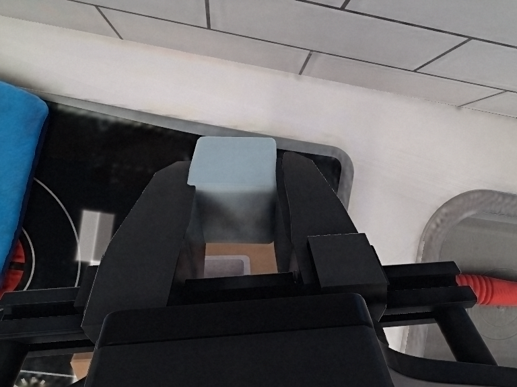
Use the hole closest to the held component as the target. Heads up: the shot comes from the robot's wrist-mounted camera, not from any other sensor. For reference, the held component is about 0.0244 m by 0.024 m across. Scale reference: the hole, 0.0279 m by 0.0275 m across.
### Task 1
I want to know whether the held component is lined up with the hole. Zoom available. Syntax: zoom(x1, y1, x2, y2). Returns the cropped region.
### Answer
zoom(100, 67, 420, 387)
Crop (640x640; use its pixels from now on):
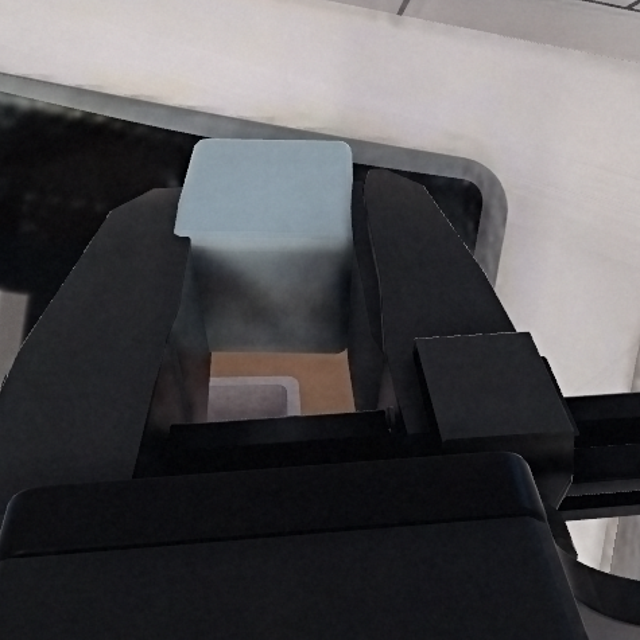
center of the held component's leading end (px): [274, 299]
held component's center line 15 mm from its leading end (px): [269, 232]
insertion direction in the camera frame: [-0.04, 0.85, 0.52]
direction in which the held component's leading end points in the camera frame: [0.00, 0.72, 0.69]
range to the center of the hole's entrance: 13.0 cm
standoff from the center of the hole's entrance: 31.4 mm
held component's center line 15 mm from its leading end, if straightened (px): [275, 220]
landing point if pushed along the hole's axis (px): [272, 432]
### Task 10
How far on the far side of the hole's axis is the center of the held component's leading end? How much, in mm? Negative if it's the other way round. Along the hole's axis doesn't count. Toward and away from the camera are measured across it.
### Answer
+0.1
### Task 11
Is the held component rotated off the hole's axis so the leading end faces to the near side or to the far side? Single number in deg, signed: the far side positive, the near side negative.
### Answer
+12
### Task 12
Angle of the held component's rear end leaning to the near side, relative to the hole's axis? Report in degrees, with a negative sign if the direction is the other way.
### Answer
+12
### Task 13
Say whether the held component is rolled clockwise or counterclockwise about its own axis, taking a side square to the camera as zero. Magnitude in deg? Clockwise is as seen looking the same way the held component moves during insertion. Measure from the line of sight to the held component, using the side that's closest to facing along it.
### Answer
7° clockwise
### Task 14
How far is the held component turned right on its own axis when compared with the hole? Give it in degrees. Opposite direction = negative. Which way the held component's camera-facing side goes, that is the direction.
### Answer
-5
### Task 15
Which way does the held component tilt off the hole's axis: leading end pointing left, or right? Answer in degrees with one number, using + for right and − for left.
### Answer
+4
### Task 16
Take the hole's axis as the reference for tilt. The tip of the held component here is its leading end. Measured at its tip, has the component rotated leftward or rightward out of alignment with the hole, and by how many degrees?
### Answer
Rightward, 4°
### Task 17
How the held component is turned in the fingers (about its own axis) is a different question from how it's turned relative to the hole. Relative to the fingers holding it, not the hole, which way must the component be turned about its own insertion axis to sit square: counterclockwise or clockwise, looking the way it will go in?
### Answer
Counterclockwise
